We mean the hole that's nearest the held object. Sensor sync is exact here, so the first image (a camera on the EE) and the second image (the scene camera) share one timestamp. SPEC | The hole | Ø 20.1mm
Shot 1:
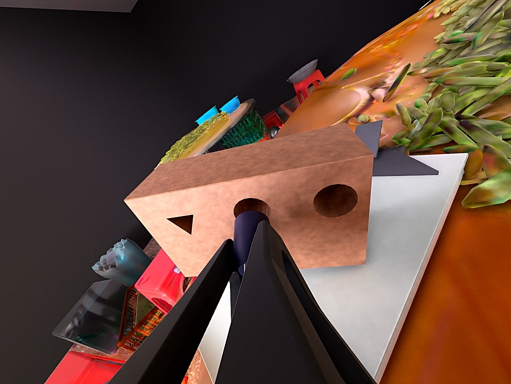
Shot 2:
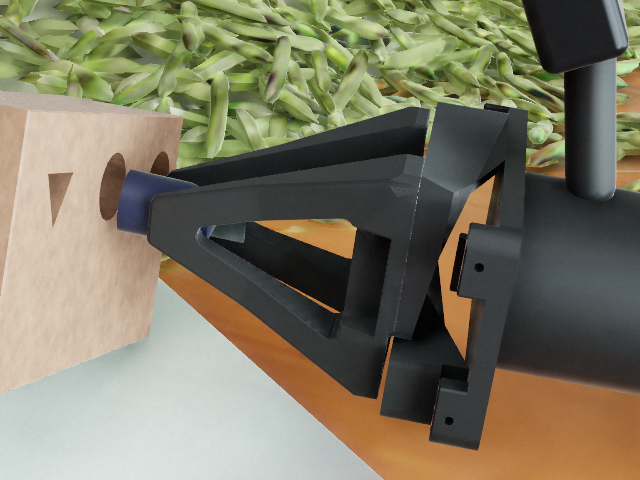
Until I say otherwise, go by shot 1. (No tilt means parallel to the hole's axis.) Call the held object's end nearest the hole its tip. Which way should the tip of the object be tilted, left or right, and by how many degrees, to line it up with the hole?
Right, 8 degrees
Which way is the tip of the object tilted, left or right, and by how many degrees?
Left, 8 degrees
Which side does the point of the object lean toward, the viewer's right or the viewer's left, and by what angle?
The viewer's left, 8°
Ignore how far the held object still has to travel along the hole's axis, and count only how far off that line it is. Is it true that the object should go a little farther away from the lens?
No
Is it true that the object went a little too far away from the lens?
Yes
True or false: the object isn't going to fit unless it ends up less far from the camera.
True
